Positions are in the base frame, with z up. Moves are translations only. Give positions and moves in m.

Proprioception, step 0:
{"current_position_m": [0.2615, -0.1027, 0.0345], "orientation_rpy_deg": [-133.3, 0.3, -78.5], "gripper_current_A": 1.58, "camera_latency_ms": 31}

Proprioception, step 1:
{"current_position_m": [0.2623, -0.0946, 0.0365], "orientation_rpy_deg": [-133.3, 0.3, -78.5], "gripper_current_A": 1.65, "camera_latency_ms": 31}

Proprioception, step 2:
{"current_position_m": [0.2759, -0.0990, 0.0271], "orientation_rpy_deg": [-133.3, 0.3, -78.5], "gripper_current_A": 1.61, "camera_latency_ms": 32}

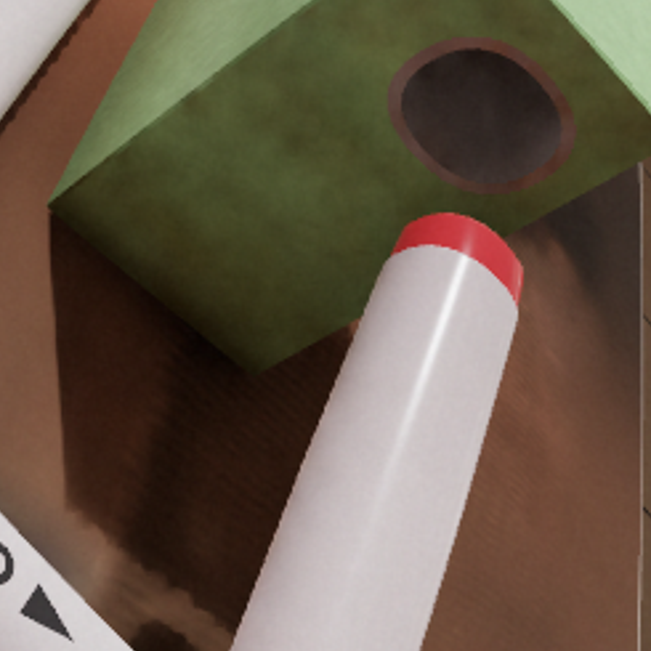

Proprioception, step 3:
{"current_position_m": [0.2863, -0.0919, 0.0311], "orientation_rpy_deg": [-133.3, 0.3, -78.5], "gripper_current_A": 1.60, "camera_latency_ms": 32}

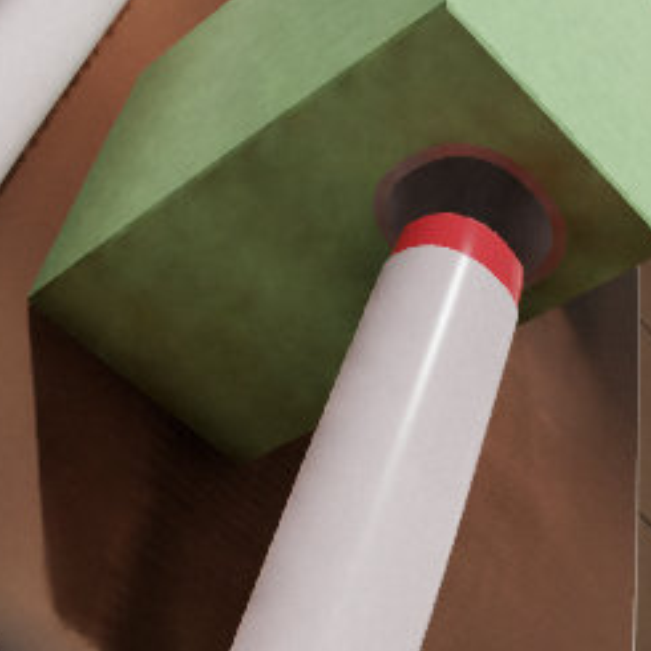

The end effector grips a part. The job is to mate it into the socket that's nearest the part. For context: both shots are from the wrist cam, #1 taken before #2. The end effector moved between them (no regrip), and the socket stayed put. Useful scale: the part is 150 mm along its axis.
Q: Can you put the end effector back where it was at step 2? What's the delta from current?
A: [-0.0104, -0.0071, -0.0040]
